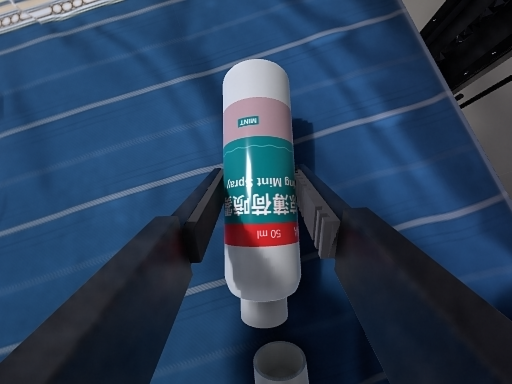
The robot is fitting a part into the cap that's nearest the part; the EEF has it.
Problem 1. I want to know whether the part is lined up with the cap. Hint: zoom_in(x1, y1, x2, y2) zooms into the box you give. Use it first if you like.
zoom_in(80, 104, 360, 384)
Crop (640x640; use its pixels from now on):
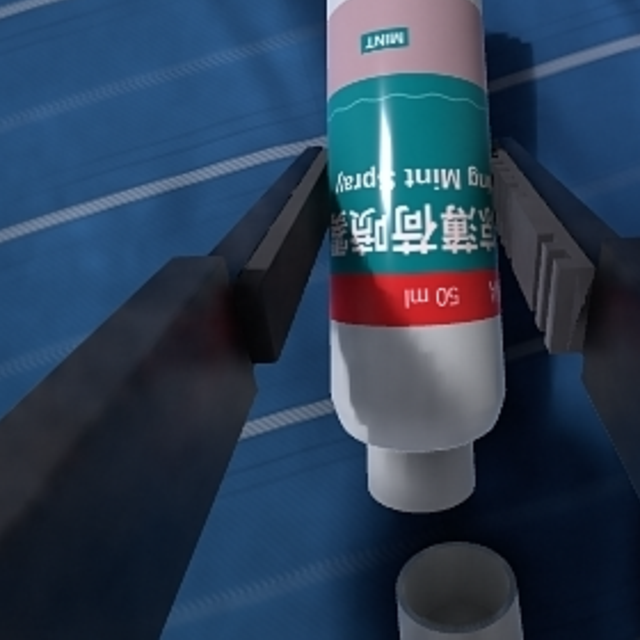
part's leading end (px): (421, 480)
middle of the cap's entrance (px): (455, 581)
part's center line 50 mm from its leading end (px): (411, 222)
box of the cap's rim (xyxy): [403, 546, 509, 626]
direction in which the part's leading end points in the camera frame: [0.03, 0.99, -0.13]
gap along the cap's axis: 24 mm
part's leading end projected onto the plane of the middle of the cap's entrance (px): (434, 620)
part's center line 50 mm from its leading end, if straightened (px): (396, 223)
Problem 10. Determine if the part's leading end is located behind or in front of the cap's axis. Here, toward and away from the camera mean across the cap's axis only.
in front
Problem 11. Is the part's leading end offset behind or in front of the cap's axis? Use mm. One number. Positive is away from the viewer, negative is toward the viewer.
-9
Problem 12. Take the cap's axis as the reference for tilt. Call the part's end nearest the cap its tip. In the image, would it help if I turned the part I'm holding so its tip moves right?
Yes
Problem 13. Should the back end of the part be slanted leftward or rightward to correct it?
It should be slanted leftward.
